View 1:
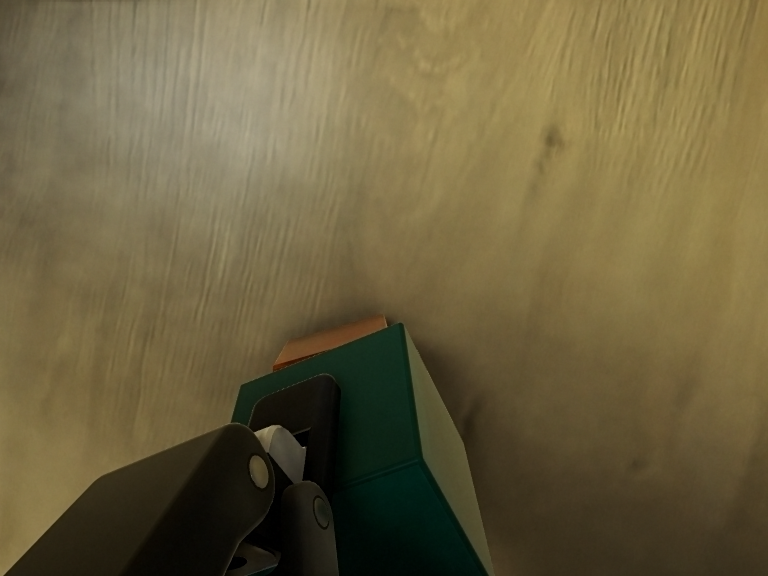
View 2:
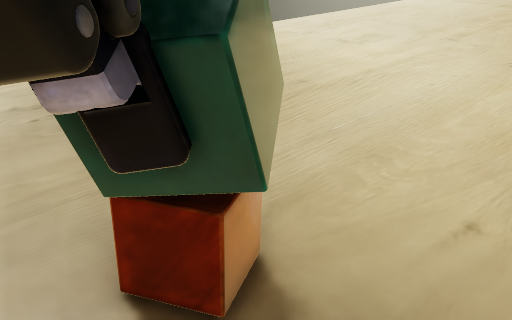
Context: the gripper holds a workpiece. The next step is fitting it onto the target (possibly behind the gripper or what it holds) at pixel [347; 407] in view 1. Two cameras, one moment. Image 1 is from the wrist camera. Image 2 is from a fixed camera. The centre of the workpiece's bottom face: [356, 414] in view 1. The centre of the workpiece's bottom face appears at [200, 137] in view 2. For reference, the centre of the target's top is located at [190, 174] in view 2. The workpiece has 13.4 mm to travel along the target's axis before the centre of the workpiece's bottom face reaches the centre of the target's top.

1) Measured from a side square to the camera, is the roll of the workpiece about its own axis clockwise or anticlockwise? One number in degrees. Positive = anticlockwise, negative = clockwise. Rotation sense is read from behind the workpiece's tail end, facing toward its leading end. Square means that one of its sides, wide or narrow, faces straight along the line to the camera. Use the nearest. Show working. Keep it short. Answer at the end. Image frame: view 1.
Across its leading end, its midline runs from [281, 442] to [435, 385]
Square to the camera, that would run from [271, 415] to [441, 414]
So it's rolled about 25° anticlockwise
=> +25

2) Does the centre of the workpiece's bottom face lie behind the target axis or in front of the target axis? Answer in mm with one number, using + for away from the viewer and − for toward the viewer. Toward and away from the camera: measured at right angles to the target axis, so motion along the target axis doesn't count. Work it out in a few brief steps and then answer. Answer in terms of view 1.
View 1: leading end at [356, 414], target at [347, 407]
View 2: leading end at [200, 137], target at [190, 174]
Let g be the gap along the axis, d the offset away from view 1's camera, and s the offset to the right in view 1
s ≈ 3.1 mm
In view 1 it looks 2.1 mm out along the axis: 0.32 g + 0.95 d - 0.02 s = 2.1
In view 2 it looks 11.7 mm out along the axis: 0.89 g - 0.32 d - 0.32 s = 11.7
Solving: g = 13.4 mm, d = -2.3 mm
=> -2.3

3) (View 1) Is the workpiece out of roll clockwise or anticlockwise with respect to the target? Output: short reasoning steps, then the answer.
Across its leading end, its midline runs from [281, 442] to [435, 385]
Matched to the target, that would run from [276, 433] to [439, 395]
So it's rolled about 9° anticlockwise
=> anticlockwise

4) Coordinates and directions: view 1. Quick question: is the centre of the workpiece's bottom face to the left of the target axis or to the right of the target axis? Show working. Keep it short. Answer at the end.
Leading end at [356, 414], target at [347, 407]
Gap along the axis ≈ 13.4 mm
Pushed straight on, it lands at [357, 400]
Its miss has a component of 9.7 px to the right
Scale that way ≈ 3.13 px/mm
Offset = 9.7 / 3.13 = 3.1 mm
=> right

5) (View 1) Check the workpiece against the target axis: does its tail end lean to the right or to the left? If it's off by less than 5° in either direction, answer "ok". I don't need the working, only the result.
ok

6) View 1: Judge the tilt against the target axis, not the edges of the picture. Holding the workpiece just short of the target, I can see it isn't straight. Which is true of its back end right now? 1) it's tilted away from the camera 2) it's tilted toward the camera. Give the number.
1

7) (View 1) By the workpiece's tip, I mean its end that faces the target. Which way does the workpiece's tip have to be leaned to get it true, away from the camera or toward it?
Away
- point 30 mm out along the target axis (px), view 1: [344, 444]
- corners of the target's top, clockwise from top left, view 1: [270, 366], [389, 332], [421, 446], [305, 479]
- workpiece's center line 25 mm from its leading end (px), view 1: [356, 480]
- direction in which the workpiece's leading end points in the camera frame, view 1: [-0.04, -0.48, 0.87]
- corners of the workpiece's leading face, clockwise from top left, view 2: [149, 95], [284, 84], [268, 193], [102, 199]
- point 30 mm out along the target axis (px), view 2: [185, 87]
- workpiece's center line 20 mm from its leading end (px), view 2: [182, 87]
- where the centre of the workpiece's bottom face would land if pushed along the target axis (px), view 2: [201, 174]

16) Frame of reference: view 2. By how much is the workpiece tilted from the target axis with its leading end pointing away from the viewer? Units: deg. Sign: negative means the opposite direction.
+17

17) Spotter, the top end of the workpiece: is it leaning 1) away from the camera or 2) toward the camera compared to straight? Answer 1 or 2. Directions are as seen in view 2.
2
